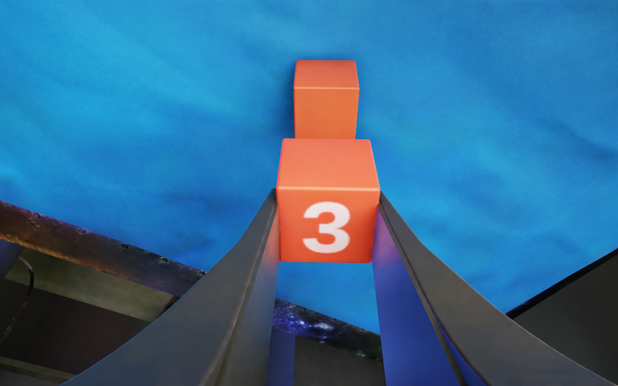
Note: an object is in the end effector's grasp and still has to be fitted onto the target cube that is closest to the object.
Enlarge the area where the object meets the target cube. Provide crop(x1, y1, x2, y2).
crop(170, 0, 450, 280)
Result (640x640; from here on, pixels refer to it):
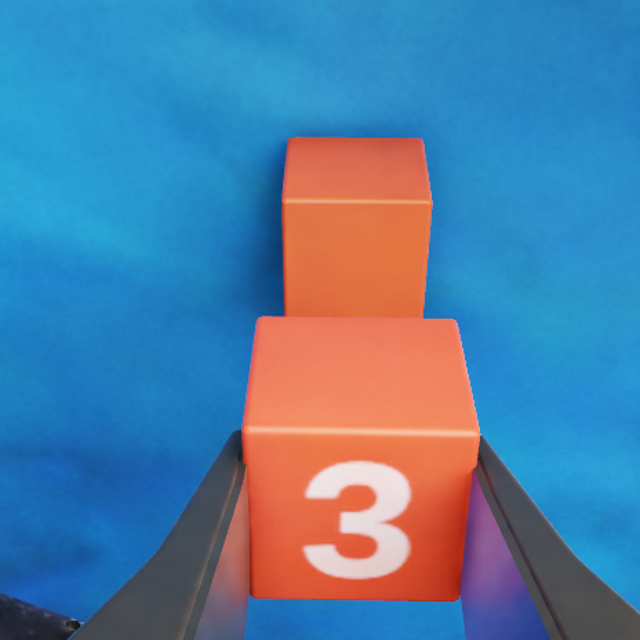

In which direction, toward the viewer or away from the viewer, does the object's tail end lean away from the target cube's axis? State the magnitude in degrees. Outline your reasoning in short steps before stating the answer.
If it were straight, the object would be seen about 38° from end-on
It's seen about 33° from end-on
Its tail end leans 38 - 33 = 5° toward the viewer, so its leading end points away from the viewer
=> Toward, 5°

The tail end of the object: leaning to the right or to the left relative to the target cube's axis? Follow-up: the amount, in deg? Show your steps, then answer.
Leading end at [354, 399]
20 mm back along its center line: [356, 477]
If it were straight, that would be at [355, 487]
The difference has a component of 1.2 px to the right
At about 7.11 px/mm, that's 1.2 / 7.11 = 0.2 mm
Its tail end leans asin(0.2 / 20) = 1° that way, so its leading end points to the left
=> Right, 1°

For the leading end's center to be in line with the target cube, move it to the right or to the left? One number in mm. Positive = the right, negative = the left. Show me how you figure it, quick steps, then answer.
Leading end at [354, 399], target cube at [355, 266]
Gap along the axis ≈ 55.4 mm
Pushed straight on, it lands at [351, 226]
Its miss has a component of 2.8 px to the left
Scale that way ≈ 4.95 px/mm
Offset = 2.8 / 4.95 = 0.6 mm
=> 0.6

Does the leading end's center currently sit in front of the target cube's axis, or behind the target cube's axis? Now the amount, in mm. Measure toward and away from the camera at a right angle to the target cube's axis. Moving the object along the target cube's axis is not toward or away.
In front, 9.2 mm

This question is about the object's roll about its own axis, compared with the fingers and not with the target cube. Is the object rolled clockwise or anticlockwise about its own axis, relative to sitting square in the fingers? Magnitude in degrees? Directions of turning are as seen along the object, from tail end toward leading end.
0°

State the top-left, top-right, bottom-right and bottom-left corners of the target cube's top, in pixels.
[280, 198], [433, 200], [422, 327], [283, 326]

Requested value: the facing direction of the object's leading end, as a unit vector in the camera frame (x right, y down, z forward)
[0.01, -0.58, 0.81]
